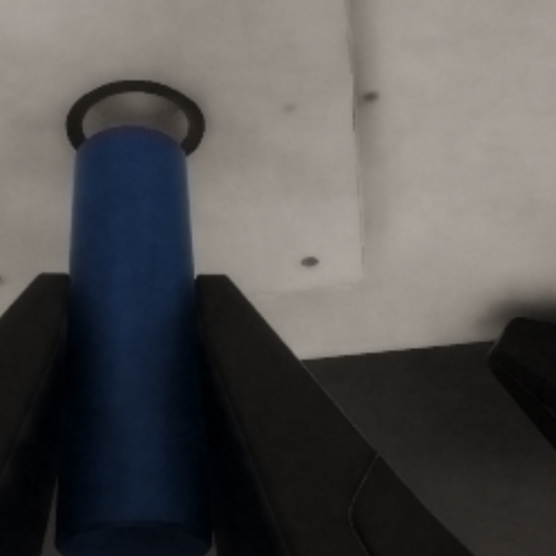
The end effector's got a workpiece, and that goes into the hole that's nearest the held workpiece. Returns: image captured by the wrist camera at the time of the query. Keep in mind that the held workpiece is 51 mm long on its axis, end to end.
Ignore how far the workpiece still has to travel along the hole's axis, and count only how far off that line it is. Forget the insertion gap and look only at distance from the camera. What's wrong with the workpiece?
Too close to the camera.

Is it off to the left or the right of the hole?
left
